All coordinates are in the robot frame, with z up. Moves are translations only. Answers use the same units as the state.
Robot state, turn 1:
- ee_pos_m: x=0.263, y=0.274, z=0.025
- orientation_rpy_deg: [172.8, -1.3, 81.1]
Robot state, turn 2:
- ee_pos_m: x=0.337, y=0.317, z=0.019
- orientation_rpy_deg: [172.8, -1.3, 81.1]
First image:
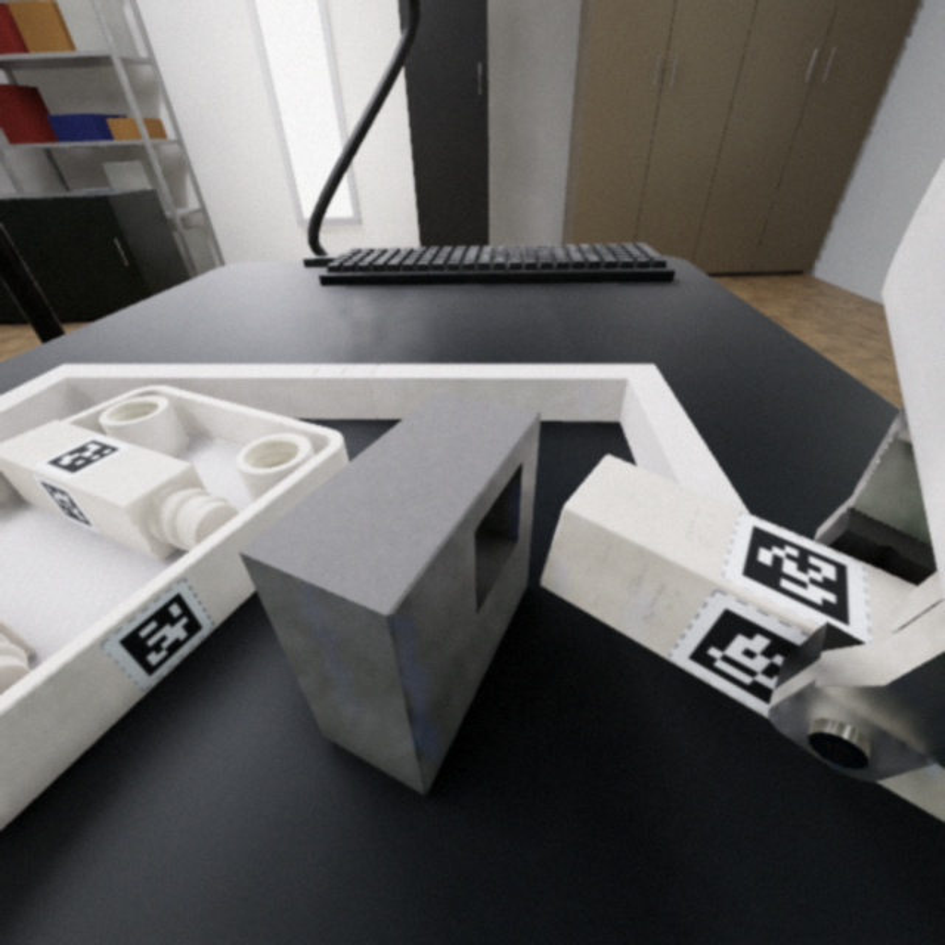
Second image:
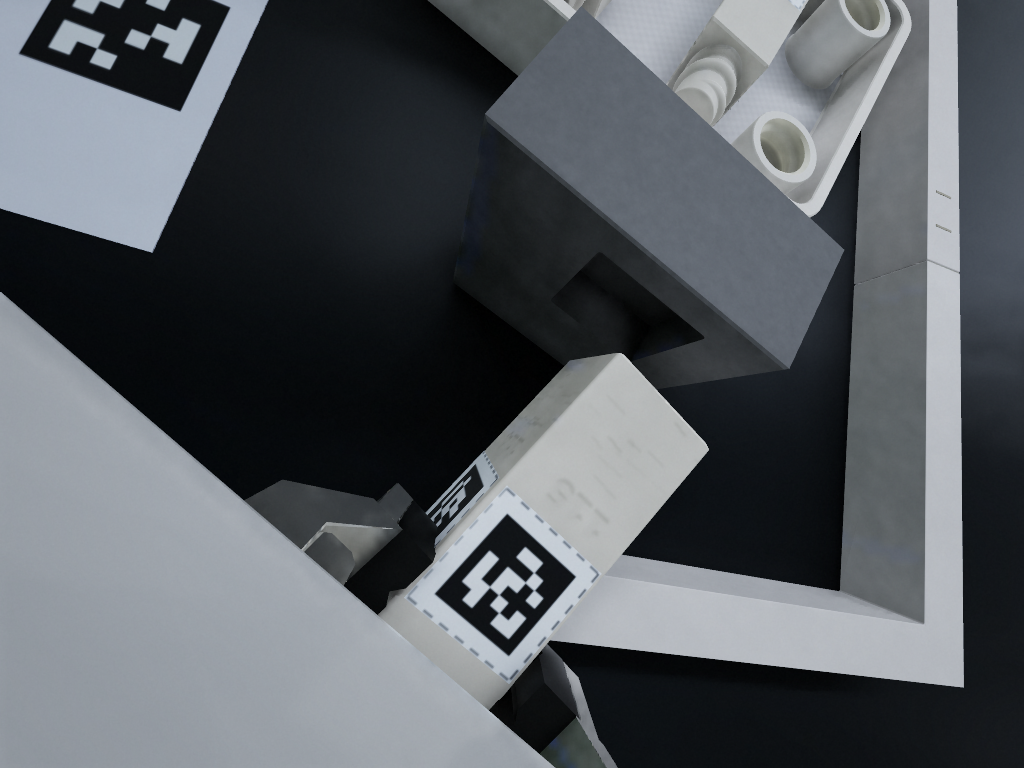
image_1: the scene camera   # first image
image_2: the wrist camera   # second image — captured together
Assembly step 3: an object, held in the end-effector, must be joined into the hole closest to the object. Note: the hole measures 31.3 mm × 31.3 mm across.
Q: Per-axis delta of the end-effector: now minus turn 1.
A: x=0.074, y=0.043, z=-0.006
